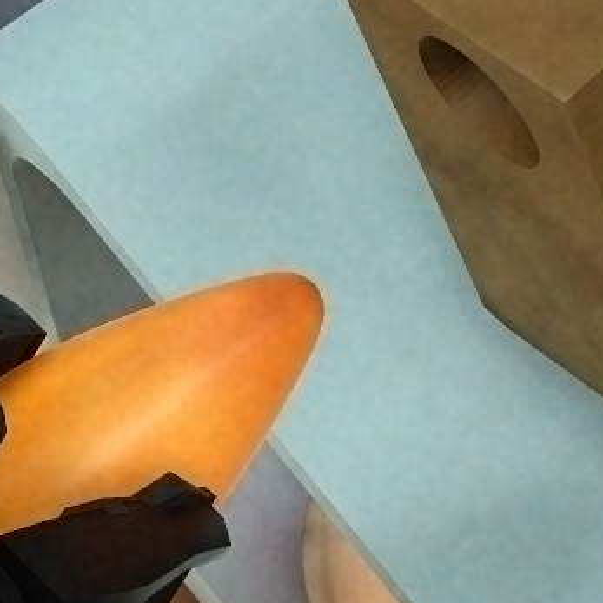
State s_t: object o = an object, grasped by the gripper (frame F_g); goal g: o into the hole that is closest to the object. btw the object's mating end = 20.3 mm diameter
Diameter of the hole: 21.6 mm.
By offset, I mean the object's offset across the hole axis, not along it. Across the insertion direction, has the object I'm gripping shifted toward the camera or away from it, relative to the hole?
It has shifted away from the camera.

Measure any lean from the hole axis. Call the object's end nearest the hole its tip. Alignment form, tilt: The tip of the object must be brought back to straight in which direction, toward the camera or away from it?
The tip must be brought back 3° away from the camera.

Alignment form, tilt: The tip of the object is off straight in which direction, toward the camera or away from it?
The tip is off straight by 3° toward the camera.

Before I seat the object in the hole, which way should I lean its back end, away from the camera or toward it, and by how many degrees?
Toward the camera, by 3 degrees.

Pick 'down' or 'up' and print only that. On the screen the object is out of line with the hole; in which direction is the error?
down

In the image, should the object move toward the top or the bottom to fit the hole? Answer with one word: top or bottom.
top

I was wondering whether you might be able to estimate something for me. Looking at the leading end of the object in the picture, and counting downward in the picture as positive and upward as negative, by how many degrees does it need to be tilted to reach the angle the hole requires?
-3°

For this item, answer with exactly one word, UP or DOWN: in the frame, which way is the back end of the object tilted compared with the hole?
UP
